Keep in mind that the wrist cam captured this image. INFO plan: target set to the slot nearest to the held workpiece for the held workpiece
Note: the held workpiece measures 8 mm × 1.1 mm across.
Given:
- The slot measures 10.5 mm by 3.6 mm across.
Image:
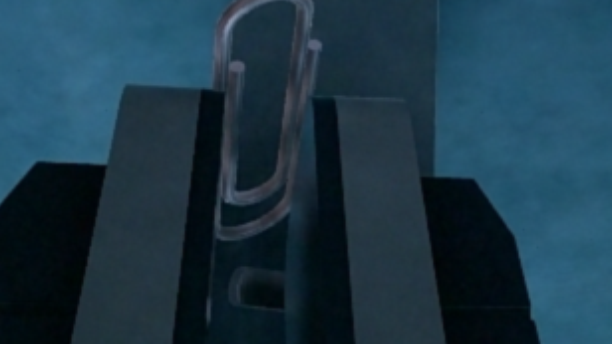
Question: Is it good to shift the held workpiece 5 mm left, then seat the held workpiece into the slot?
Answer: Not yet. That move goes the wrong way. Turn the held workpiece 32° clockwise, as seen from its back end. Move the held workpiece 5 mm right. Then slide it straight in.
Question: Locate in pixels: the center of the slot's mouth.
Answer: (294, 292)
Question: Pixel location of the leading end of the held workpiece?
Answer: (250, 232)
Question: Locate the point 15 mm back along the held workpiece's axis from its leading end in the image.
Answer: (261, 118)
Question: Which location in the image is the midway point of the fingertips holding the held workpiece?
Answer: (256, 250)
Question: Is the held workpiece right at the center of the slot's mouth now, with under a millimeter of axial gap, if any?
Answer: no
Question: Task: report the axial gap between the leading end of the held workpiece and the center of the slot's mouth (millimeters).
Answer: 10
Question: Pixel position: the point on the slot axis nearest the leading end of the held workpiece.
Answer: (304, 235)
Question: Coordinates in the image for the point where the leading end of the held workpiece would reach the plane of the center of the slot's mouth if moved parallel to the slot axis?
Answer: (244, 290)
